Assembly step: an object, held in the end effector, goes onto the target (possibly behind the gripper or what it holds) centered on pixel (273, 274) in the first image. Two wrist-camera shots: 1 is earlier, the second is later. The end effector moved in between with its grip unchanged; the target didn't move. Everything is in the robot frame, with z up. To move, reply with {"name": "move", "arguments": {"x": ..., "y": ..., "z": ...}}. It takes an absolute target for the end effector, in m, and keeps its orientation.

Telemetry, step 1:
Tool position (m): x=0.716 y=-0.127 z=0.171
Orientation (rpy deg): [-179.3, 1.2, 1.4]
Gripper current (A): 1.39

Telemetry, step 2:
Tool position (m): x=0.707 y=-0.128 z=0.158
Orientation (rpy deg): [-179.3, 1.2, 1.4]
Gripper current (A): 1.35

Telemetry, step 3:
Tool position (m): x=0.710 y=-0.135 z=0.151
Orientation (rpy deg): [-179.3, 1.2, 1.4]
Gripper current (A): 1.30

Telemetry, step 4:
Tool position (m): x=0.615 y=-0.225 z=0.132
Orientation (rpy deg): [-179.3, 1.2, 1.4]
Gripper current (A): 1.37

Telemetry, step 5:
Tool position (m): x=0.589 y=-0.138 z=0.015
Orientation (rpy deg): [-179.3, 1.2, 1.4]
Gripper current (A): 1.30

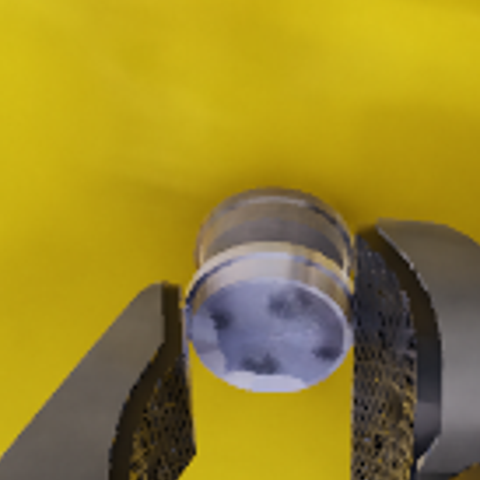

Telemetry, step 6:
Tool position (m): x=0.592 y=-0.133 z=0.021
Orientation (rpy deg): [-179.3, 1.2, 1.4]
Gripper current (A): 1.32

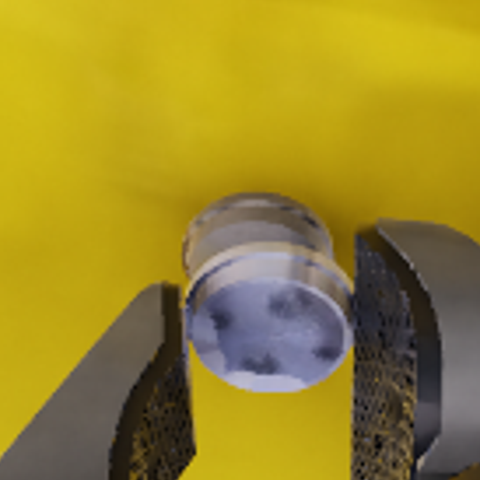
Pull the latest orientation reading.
[-179.3, 1.2, 1.4]
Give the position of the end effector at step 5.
x=0.589 y=-0.138 z=0.015
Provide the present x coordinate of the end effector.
0.592
